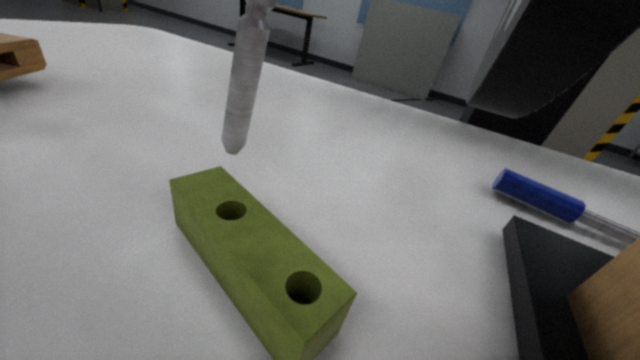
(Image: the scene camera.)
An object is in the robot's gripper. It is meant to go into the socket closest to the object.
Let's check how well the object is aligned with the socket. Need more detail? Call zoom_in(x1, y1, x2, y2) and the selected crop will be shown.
zoom_in(110, 0, 410, 300)
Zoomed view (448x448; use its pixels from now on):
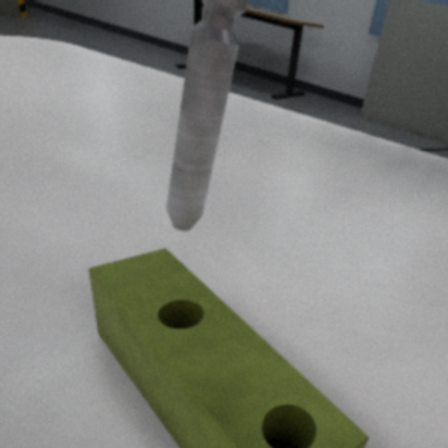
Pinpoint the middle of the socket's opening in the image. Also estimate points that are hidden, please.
(181, 313)
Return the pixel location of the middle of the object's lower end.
(182, 226)
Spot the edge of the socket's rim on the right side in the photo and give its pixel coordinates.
(204, 313)
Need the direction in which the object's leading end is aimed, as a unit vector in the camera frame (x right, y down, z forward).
[-0.34, 0.74, 0.58]
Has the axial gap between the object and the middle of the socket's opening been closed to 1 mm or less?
No
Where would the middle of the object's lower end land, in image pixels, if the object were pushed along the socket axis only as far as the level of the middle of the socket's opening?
(181, 314)
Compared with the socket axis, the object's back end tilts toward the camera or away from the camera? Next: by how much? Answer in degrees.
6 degrees toward
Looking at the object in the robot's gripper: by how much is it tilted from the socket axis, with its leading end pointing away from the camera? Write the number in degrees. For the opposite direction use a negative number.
6
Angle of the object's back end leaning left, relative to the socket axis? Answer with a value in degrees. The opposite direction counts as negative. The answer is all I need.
-7
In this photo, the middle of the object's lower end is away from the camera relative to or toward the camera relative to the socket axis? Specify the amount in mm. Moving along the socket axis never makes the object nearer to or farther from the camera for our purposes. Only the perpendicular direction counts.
0.2 mm toward
